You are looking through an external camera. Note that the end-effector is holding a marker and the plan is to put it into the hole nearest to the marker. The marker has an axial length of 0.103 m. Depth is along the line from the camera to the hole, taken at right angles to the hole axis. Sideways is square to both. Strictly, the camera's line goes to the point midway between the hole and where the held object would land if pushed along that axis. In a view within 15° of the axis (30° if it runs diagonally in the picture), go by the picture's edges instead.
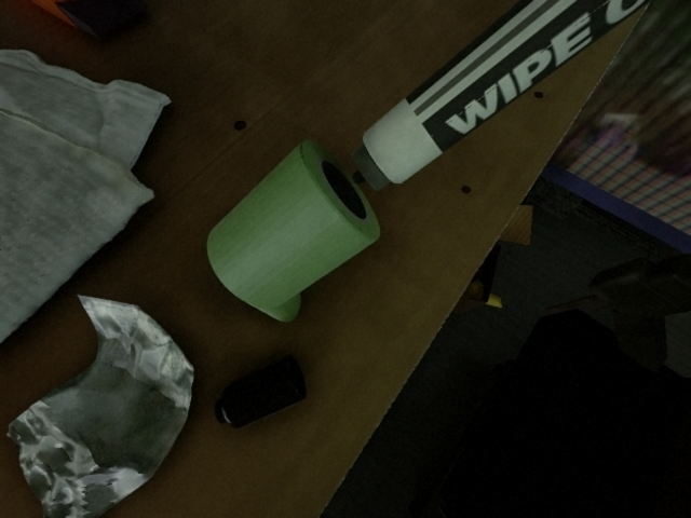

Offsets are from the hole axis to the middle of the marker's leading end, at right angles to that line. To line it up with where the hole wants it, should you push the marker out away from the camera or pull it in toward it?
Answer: Pull in
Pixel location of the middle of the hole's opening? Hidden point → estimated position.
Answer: (345, 189)
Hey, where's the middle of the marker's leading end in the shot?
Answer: (353, 181)
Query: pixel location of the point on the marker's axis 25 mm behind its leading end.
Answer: (427, 123)
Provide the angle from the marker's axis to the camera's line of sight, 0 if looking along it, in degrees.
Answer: 77°
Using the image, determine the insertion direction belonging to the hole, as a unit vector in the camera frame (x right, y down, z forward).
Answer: [-0.76, 0.52, 0.39]
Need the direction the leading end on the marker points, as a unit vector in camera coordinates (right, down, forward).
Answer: [-0.76, 0.50, 0.40]
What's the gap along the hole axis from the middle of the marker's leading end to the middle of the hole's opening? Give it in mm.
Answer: 2.3 mm
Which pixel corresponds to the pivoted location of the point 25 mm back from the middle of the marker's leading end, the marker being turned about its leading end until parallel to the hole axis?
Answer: (426, 122)
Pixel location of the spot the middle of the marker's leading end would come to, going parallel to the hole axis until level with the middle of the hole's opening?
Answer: (347, 186)
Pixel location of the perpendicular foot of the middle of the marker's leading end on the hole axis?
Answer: (351, 184)
